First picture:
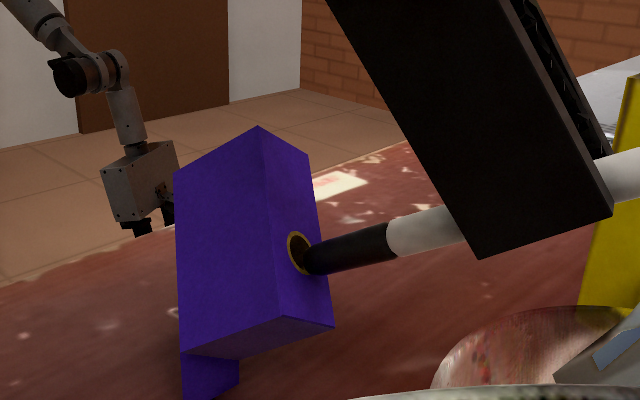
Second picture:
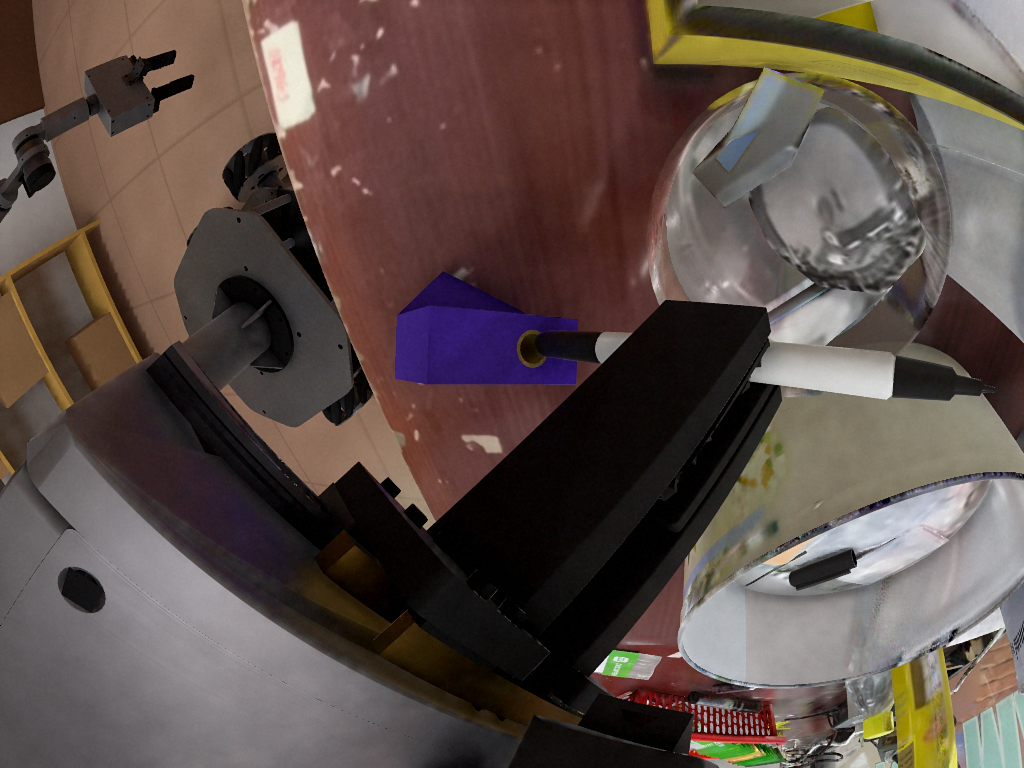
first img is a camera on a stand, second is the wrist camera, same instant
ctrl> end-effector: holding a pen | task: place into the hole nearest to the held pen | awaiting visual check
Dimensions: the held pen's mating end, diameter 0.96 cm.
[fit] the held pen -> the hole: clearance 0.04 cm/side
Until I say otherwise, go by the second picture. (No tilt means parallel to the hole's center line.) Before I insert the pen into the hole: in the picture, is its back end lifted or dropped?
Dropped

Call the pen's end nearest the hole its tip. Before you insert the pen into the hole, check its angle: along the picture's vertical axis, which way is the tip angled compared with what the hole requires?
Up

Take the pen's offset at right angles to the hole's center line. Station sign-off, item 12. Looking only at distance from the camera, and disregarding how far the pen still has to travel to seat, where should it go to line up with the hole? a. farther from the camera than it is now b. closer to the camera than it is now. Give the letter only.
b

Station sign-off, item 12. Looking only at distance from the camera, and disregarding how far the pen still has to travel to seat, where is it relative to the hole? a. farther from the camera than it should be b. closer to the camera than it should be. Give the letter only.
a

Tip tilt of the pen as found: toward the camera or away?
As found, the tip is tilted 7.1° toward the camera.

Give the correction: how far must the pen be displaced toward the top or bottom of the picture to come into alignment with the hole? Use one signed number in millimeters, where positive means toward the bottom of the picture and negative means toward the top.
+1.7 mm

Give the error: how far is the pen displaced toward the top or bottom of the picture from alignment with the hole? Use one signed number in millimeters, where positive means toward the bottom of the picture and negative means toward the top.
-1.7 mm
